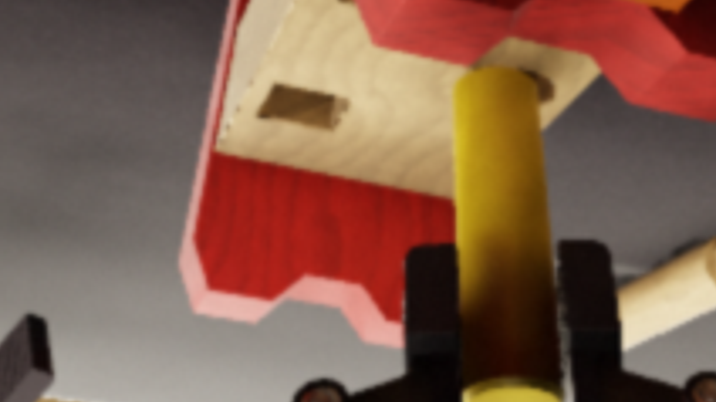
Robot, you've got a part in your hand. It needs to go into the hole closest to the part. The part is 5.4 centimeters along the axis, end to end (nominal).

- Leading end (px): (494,87)
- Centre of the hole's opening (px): (512,90)
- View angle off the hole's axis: 64 degrees
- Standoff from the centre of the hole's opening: 1.5 mm
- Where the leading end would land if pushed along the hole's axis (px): (494,79)
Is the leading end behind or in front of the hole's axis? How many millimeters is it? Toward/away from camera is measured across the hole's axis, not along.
In front, 3.9 mm
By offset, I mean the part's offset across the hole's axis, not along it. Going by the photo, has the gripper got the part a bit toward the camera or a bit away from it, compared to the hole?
A bit toward the camera, 3.9 mm.
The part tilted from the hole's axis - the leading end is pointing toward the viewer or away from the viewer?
Away
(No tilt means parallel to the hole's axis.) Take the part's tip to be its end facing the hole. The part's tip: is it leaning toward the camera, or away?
away
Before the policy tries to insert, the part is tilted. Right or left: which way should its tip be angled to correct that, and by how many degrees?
Right, 4 degrees
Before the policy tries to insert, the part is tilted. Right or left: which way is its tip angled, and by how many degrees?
Left, 4 degrees
